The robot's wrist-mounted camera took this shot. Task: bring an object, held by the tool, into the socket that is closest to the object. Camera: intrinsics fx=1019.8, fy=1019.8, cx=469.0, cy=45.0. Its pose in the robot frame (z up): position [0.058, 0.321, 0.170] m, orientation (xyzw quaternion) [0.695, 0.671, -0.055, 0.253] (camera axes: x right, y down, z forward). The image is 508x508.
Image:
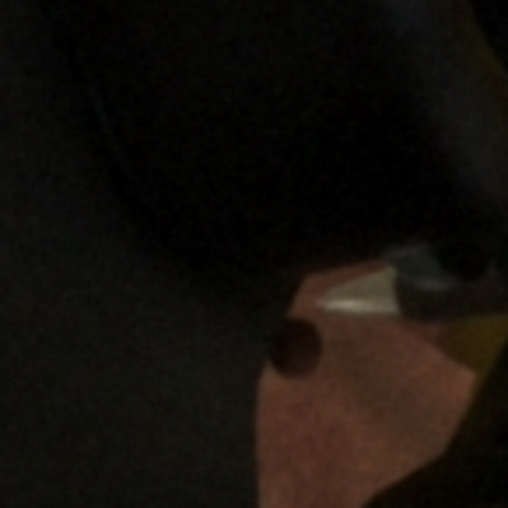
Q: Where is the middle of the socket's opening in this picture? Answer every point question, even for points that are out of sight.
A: (295, 347)
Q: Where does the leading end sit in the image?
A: (318, 303)
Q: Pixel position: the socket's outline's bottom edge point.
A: (298, 379)
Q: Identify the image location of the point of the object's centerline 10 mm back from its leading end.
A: (367, 296)
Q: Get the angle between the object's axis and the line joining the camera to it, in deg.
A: 46 degrees
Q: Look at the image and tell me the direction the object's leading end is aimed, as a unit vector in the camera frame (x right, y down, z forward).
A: [-0.80, 0.24, 0.55]
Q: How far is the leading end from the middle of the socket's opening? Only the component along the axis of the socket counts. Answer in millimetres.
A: 8.8 mm
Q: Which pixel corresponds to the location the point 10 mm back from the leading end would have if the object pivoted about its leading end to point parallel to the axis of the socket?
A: (350, 297)
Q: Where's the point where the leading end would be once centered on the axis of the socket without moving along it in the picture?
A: (321, 344)
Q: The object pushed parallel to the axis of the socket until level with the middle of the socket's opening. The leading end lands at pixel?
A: (292, 308)
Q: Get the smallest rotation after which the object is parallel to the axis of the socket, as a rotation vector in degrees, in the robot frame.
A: [16, 4, 8]
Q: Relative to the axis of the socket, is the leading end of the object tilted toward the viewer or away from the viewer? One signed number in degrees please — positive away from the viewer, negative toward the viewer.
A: -18
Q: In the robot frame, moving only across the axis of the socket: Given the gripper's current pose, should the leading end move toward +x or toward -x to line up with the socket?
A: +x
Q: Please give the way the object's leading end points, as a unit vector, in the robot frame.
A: [0.30, -0.95, -0.07]
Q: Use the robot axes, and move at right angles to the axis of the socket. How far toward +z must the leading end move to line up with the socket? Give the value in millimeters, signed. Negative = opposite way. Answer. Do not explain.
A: 2.7
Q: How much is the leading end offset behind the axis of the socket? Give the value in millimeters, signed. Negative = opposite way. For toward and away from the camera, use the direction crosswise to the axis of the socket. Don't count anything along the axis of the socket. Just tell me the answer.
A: 0.2
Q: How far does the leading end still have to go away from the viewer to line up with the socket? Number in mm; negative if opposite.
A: -0.2
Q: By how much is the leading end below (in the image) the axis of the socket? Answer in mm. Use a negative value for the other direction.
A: -6.0
